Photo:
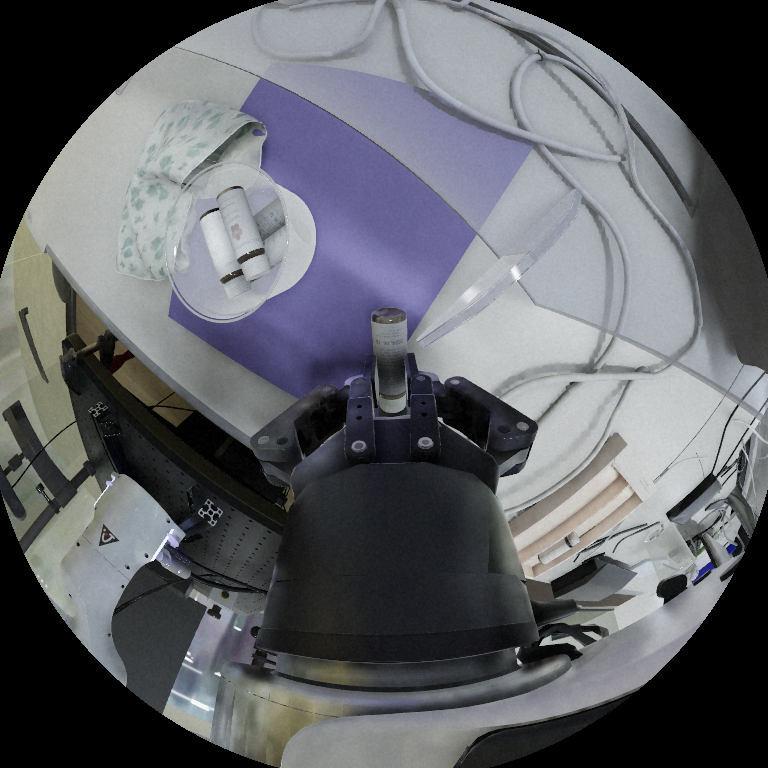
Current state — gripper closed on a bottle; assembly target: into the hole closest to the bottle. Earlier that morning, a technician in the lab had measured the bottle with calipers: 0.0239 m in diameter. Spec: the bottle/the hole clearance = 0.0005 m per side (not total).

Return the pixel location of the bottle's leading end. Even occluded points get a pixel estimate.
x=392, y=405
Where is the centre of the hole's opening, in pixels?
x=392, y=411
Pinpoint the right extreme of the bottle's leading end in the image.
x=405, y=404
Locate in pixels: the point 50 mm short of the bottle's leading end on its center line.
x=390, y=349
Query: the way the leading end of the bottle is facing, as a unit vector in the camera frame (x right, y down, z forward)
[0.05, 0.83, 0.56]
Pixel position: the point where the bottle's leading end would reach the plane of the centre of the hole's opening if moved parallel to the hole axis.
x=393, y=410
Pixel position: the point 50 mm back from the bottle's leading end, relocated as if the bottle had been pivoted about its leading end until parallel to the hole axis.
x=390, y=345
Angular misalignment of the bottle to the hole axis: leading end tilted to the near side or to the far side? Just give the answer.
far side
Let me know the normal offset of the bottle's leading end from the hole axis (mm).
1 mm
